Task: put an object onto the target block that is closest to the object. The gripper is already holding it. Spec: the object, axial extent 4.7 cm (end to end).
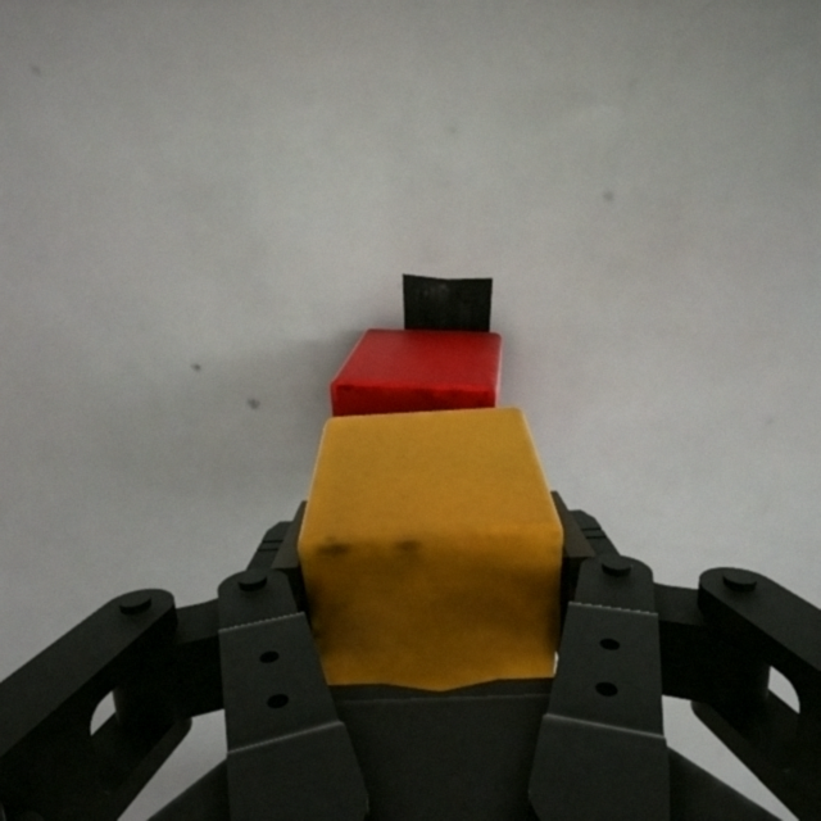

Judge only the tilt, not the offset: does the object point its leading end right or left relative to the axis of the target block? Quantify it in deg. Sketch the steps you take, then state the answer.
Leading end at [428, 489]
30 mm back along its center line: [432, 571]
If it were straight, that would be at [408, 568]
The difference has a component of 23.9 px right
At about 4.69 px/mm, that's 23.9 / 4.69 = 5.1 mm
Its rear end leans asin(5.1 / 30) = 10° that way, so its leading end points left
Answer: Left, 10°
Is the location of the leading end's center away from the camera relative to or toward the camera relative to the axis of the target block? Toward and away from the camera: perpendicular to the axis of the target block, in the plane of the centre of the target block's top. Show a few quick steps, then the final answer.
Leading end at [428, 489], target block at [411, 461]
Gap along the axis ≈ 21.4 mm
Pushed straight on, it lands at [438, 447]
Its miss has a component of 20.4 px toward the camera
Scale that way ≈ 2.96 px/mm
Offset = 20.4 / 2.96 = 6.9 mm
Answer: Toward
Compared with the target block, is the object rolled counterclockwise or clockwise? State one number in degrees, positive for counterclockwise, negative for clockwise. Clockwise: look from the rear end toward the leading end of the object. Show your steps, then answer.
Across its leading end, its midline runs from [336, 494] to [519, 484]
Matched to the target block, that would run from [336, 492] to [519, 487]
So it's rolled about 2° counterclockwise
Answer: 2
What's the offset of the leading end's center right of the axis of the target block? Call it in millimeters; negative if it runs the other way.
6.4
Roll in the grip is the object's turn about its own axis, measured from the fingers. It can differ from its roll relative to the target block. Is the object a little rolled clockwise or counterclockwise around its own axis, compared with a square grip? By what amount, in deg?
Counterclockwise, 1°
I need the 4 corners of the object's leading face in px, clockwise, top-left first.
[325, 414], [521, 403], [518, 556], [346, 565]
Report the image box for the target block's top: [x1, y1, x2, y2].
[327, 384, 494, 533]
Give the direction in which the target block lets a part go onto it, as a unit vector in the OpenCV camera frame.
[0.16, -0.45, 0.88]
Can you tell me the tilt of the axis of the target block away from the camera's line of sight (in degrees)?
33°
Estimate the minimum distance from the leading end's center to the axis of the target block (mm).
9.4 mm
